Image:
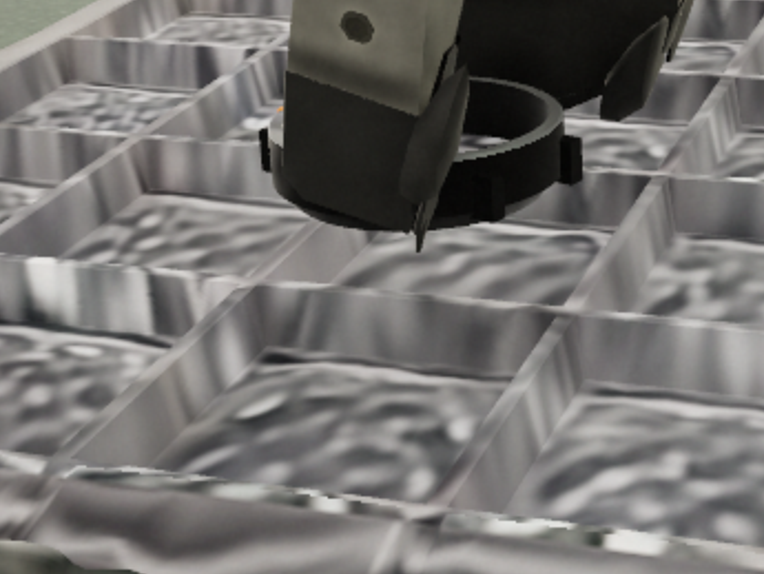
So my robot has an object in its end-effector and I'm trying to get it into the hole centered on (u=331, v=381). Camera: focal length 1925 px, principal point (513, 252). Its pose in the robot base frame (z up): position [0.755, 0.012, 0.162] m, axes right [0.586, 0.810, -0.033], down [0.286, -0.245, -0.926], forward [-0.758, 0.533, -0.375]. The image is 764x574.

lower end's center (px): (420, 187)
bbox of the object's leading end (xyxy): [283, 145, 556, 235]
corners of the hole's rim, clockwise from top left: (69, 459), (256, 285), (558, 314), (426, 505)
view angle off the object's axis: 71.1°
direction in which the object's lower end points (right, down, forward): [0.04, 0.93, 0.36]
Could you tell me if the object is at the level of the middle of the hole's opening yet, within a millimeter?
no
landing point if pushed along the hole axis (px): (428, 327)
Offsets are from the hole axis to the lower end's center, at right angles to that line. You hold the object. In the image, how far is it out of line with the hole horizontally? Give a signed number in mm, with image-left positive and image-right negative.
-16.1 mm
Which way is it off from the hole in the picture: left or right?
Right
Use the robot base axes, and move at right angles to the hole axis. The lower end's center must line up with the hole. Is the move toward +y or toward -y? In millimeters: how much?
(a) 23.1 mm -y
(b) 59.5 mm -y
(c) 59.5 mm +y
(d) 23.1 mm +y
a
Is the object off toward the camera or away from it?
away
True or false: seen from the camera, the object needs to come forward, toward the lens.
True
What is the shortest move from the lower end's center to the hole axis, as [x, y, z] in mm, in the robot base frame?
[7.5, -23.1, 0.0]
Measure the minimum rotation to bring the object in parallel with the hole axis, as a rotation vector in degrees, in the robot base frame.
[0, 1, 0]
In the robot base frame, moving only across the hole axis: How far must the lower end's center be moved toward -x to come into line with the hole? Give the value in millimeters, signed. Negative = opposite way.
-7.5
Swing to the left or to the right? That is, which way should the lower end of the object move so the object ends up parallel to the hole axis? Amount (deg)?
left, 0.4°
